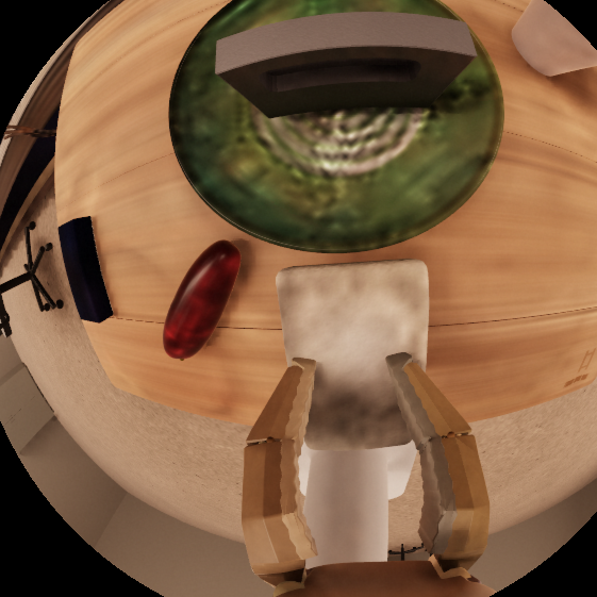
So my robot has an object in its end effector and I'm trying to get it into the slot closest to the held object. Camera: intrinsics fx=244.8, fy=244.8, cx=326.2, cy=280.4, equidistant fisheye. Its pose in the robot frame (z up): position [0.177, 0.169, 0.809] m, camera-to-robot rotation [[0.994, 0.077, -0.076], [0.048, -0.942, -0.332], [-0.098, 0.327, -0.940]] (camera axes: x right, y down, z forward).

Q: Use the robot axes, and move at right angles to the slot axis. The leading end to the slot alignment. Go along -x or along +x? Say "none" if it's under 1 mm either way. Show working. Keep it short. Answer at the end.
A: Move right ≈ 2.9 mm, along [0.99, 0.14, 0.00]
Move to the far side ≈ -2.2 mm, along [0.00, 0.00, -1.00]
x: 2.9 × 0.99 + -2.2 × 0.0 = 2.9 mm
=> +x
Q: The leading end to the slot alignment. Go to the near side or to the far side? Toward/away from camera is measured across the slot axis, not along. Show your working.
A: Leading end at [351, 262], slot at [340, 72]
Gap along the axis ≈ 91.8 mm
Pushed straight in, it lands at [334, 75]
Its miss has a component of 2.1 px to the far side
Scale that way ≈ 0.95 px/mm
Offset = 2.1 / 0.95 = 2.2 mm
=> Near side
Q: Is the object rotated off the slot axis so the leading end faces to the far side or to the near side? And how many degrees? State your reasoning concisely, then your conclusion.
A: If it were straight, the object would be seen about 105° from end-on
It's seen about 93° from end-on
Its tail end leans 105 - 93 = 12° to the near side, so its leading end points to the far side
=> 12° to the far side
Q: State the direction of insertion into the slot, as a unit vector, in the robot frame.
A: [-0.14, 0.99, 0.00]
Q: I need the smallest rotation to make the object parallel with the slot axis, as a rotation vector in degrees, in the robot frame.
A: [12, 2, -1]
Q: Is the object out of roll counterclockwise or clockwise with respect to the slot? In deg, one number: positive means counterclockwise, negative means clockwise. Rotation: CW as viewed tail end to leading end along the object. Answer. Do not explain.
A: -2
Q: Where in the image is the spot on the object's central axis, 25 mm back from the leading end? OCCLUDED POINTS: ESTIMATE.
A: [354, 313]
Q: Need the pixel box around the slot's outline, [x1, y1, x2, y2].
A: [258, 57, 421, 91]
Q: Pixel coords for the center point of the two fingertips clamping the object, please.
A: [356, 357]
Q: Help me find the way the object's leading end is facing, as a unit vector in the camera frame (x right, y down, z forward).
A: [-0.07, -0.99, -0.12]
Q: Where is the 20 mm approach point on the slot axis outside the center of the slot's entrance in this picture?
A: [344, 108]
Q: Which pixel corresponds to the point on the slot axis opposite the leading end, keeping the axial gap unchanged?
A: [357, 263]
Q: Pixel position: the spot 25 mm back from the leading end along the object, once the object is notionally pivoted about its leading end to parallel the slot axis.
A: [354, 310]
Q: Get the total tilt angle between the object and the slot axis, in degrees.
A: 12
